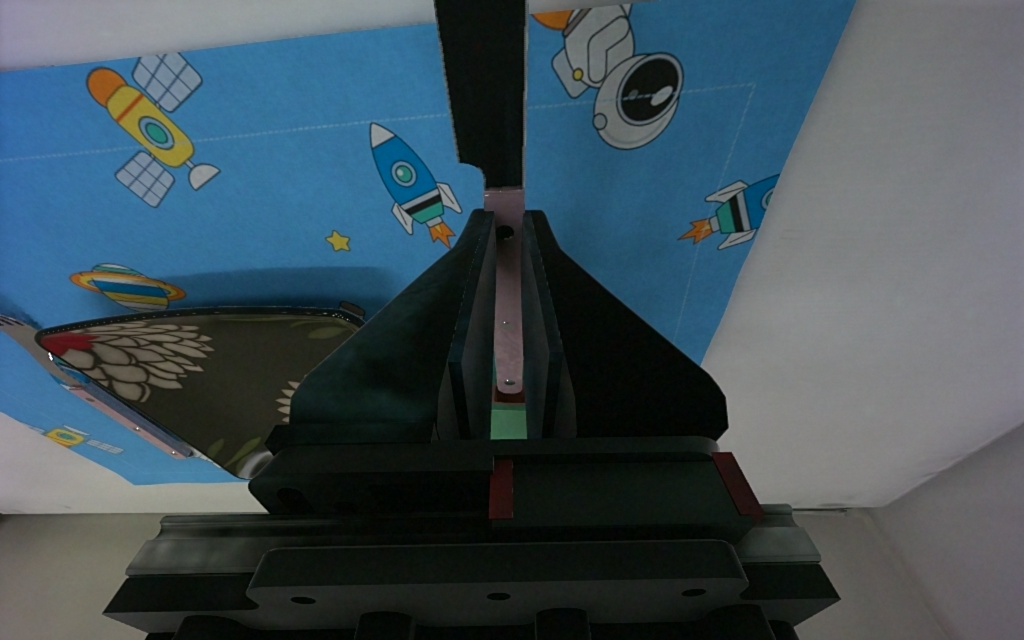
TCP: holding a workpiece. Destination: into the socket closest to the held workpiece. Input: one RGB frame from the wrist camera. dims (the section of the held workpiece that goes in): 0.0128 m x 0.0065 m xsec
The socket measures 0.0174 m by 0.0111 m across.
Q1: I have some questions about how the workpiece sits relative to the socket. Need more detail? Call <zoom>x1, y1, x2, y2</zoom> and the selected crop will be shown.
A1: <zoom>460, 330, 560, 430</zoom>
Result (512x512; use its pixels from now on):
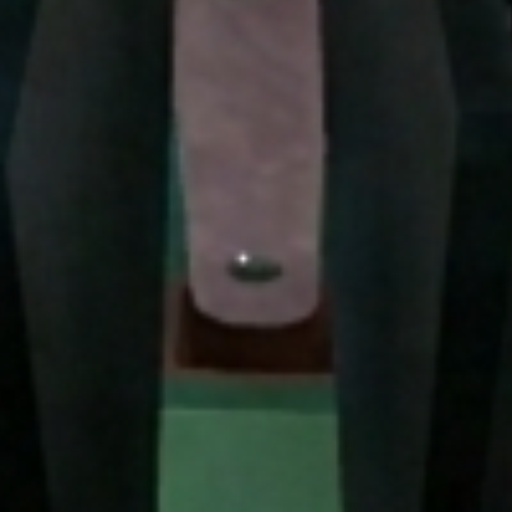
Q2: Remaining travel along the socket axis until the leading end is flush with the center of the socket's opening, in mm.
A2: 2.7 mm
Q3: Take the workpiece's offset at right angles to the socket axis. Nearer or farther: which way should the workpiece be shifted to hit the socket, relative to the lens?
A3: Nearer
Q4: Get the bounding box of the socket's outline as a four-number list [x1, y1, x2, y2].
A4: [173, 282, 346, 375]
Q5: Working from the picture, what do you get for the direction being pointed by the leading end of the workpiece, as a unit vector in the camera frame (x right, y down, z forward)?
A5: [0.01, 0.63, 0.78]
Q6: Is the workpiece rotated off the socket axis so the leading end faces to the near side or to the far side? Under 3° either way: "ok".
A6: Far side
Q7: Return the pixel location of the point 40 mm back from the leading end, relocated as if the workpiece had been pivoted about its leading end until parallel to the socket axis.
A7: (246, 28)
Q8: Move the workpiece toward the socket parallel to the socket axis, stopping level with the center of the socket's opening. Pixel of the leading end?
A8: (258, 315)
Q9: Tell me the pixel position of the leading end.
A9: (257, 299)
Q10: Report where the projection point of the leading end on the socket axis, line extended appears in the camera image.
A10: (261, 312)
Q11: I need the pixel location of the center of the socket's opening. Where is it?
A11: (261, 327)
